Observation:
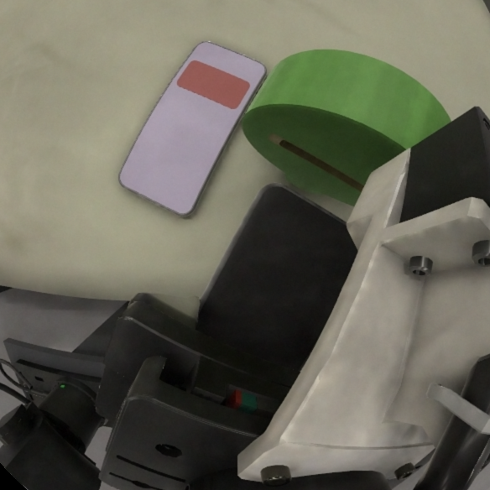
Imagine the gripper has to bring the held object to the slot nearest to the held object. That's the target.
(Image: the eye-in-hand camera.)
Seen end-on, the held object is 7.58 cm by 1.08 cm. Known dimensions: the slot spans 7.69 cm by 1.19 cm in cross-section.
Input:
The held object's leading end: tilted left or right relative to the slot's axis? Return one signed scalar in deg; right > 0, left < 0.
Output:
+2
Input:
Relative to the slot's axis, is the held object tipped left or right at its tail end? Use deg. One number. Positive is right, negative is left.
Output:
-2
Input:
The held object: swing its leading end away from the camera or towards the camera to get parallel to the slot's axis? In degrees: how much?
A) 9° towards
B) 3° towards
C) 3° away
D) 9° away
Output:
B
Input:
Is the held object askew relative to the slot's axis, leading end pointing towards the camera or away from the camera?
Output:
away
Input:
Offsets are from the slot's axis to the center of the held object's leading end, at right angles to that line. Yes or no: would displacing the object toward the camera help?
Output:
Yes
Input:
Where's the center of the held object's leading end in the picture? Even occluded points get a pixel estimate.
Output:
[323, 208]
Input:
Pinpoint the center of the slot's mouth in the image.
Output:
[337, 173]
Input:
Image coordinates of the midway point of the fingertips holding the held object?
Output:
[256, 332]
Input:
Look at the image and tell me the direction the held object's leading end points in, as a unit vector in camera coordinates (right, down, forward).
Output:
[0.47, -0.87, 0.12]
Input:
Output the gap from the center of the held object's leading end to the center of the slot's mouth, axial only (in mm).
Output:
21.9
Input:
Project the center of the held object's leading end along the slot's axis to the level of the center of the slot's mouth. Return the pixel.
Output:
[337, 176]
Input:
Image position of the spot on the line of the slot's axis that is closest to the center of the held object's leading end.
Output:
[322, 207]
